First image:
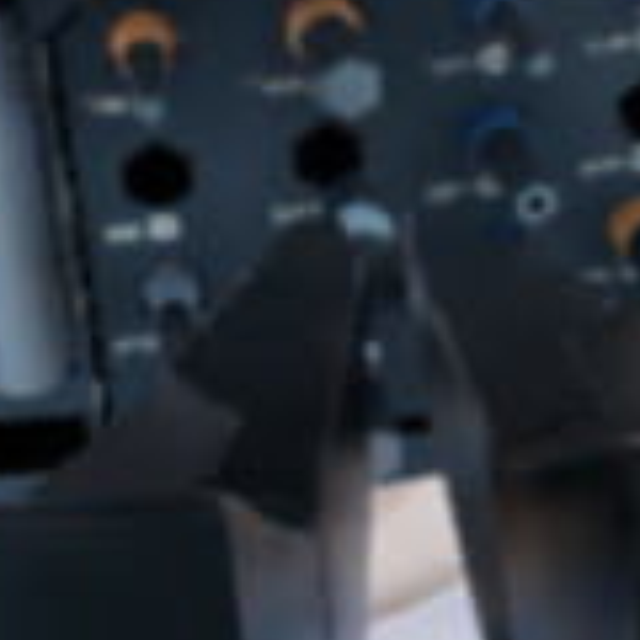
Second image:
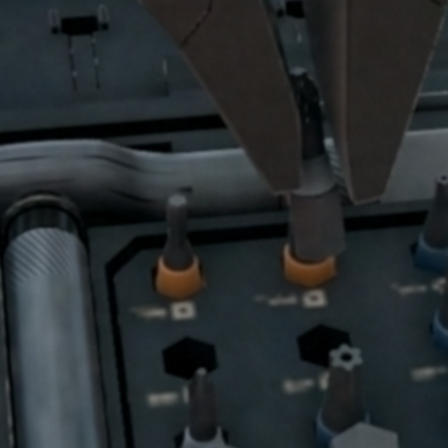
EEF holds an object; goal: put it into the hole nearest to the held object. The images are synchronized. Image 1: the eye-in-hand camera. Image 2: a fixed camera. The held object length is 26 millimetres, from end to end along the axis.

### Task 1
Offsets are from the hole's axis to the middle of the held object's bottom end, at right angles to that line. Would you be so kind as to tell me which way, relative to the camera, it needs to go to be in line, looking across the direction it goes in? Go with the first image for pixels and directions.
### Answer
Away from the camera
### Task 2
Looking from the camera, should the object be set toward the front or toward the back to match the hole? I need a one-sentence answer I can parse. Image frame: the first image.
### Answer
It should be set toward the back.
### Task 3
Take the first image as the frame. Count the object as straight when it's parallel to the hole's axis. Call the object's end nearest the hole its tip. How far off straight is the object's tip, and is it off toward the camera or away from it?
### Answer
16°, away from the camera
